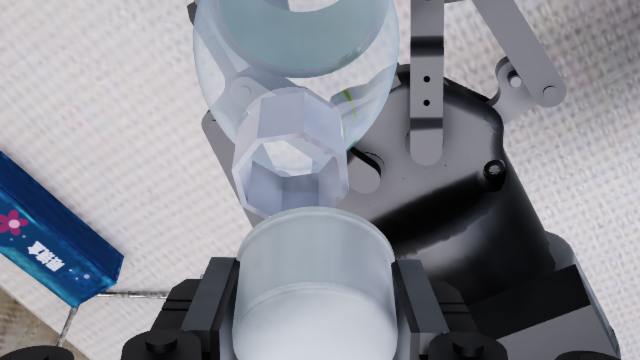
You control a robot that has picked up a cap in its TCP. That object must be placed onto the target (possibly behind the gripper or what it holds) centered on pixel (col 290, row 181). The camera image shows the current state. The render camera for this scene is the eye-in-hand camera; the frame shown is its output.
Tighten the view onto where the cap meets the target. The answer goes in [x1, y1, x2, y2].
[150, 30, 460, 340]
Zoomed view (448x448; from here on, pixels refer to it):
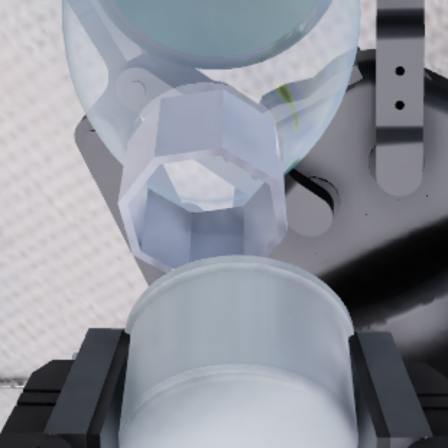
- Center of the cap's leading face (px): (239, 342)
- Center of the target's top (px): (203, 219)
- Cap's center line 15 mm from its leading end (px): (238, 419)
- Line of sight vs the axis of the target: 37.0°
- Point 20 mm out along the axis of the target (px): (199, 303)
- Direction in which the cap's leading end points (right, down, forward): [0.00, -0.61, 0.79]
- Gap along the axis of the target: 18 mm
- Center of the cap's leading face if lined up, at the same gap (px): (200, 295)
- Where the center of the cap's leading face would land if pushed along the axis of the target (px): (239, 264)
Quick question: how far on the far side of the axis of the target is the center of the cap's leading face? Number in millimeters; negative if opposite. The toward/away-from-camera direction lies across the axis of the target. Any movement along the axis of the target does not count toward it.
9
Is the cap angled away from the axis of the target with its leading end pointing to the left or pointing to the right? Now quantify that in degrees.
Right, 0.4°
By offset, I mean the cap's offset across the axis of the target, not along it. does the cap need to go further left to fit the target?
yes
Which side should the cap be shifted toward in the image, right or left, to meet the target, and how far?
Left, 6 mm
